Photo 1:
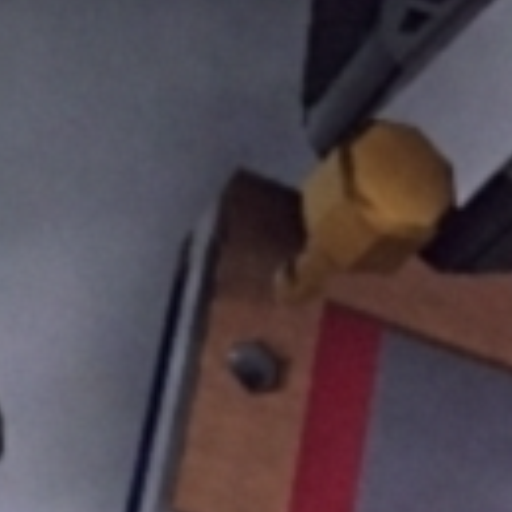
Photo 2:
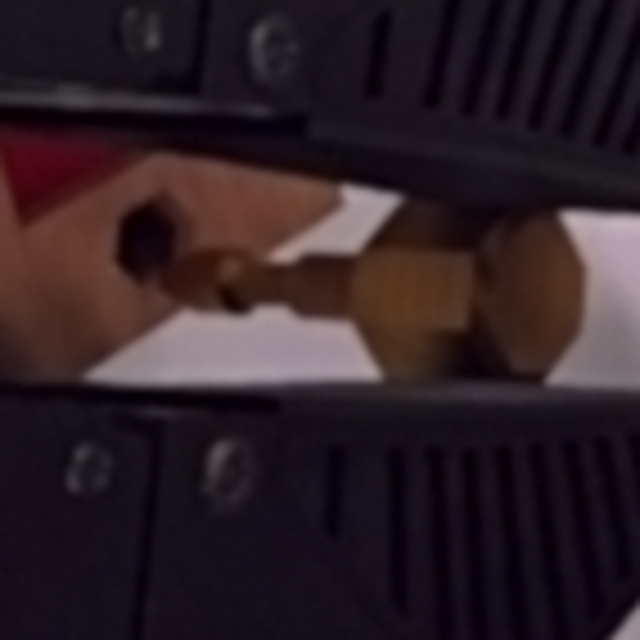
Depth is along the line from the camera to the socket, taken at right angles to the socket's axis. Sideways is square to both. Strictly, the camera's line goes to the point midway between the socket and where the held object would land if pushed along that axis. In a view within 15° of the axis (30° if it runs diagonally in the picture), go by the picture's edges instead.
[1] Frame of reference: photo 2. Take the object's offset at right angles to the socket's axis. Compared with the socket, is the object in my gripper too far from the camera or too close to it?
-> It's too close to the camera.

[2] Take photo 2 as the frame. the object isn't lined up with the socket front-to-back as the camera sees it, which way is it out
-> forward, toward the camera

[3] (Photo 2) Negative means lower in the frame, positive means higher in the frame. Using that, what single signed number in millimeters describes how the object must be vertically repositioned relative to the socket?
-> +3 mm

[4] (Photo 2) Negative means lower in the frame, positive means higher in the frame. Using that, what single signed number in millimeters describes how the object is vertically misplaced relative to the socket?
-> -3 mm

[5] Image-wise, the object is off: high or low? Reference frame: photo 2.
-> Low
